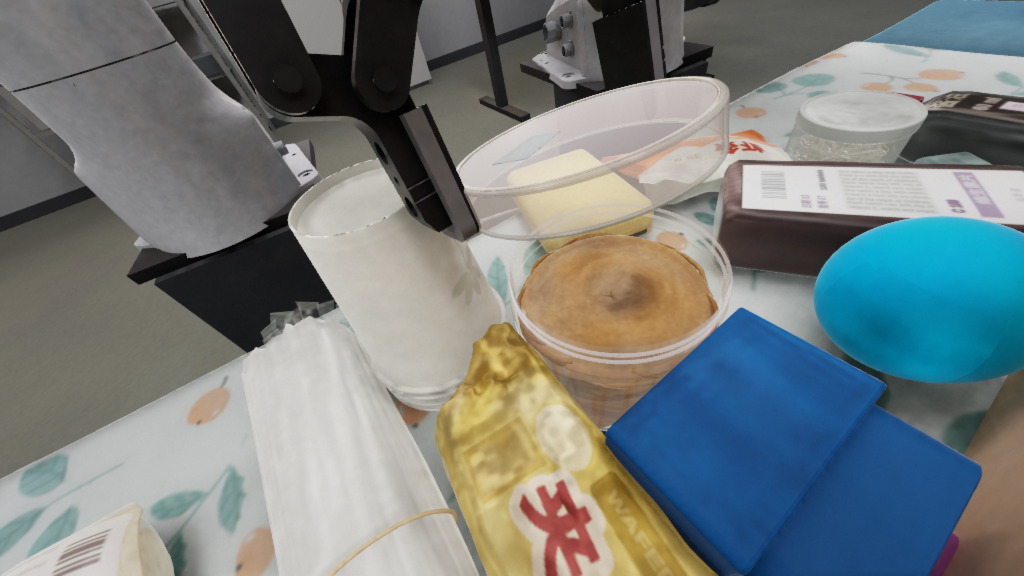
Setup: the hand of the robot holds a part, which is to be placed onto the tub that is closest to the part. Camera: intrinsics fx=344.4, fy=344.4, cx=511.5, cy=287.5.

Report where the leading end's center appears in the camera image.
(583, 172)
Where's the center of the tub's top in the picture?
(611, 264)
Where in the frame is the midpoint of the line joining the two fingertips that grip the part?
(562, 180)
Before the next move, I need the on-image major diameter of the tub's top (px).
225 px
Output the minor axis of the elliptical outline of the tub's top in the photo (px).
154 px
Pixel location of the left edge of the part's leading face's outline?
(473, 201)
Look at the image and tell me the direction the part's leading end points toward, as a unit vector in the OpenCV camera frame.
[0.33, 0.77, 0.55]
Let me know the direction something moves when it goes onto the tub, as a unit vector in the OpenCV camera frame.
[0.19, 0.67, 0.72]
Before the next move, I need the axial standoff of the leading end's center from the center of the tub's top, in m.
0.0337 m
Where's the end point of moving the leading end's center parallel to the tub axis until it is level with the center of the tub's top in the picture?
(586, 247)
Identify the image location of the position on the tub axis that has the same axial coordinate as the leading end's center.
(613, 186)
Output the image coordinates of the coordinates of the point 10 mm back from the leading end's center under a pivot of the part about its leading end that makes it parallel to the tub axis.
(581, 143)
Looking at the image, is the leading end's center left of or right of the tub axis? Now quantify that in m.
Left, 0.0096 m
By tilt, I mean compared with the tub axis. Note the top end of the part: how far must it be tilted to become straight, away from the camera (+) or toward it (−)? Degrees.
-9°
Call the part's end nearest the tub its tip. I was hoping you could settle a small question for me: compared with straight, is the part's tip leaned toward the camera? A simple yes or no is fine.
Yes
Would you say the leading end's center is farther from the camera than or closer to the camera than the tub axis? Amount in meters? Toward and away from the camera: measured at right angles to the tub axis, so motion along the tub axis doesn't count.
Farther, 0.0101 m
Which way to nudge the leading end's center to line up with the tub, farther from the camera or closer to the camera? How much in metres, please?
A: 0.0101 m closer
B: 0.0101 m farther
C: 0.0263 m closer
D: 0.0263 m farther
A
